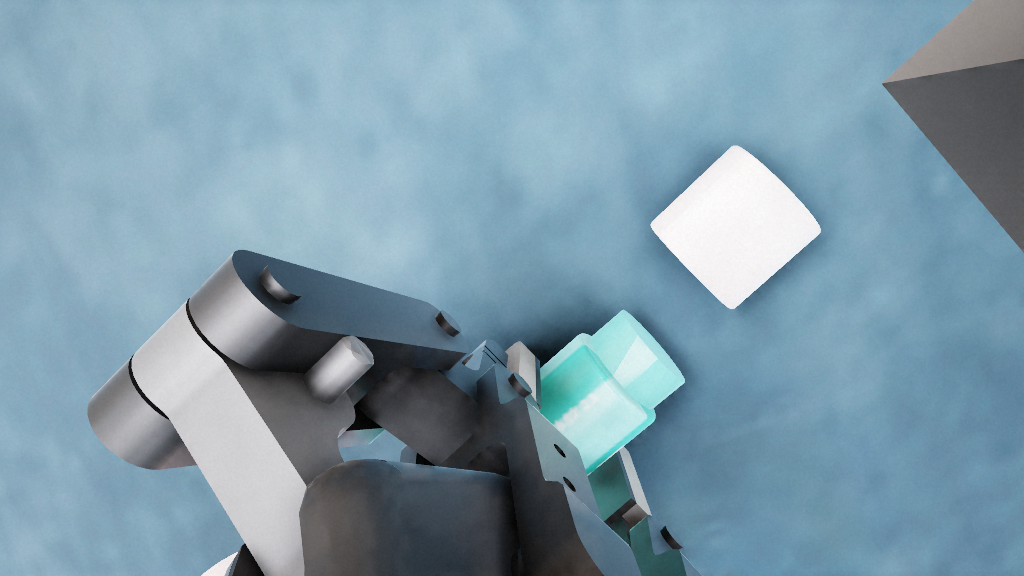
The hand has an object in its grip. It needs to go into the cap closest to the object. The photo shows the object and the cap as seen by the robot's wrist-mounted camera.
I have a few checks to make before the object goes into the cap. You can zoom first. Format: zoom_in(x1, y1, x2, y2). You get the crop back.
zoom_in(500, 120, 870, 490)
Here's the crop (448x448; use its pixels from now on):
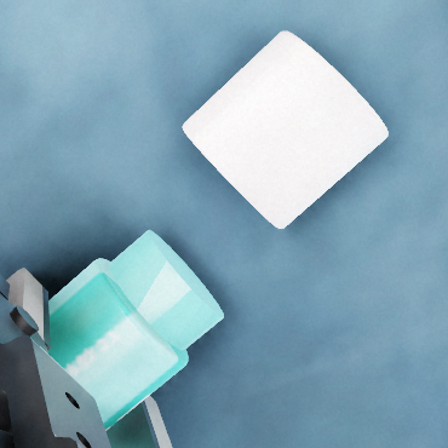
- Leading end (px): (186, 272)

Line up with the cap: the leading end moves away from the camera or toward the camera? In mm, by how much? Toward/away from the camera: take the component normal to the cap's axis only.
Hard to tell from this view: probably between 9.0 mm toward and 9.0 mm away. I'd look again from closer, or from another side.
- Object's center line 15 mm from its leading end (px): (125, 324)
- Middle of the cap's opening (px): (230, 178)

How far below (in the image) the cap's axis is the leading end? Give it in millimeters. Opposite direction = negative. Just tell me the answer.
7.3

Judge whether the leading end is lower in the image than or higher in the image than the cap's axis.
Lower
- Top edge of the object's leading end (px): (148, 229)
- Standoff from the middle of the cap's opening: 17.5 mm
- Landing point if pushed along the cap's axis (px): (258, 207)

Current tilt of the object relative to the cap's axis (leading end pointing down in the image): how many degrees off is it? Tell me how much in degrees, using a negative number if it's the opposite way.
1
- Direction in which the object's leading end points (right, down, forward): [0.72, -0.66, -0.21]
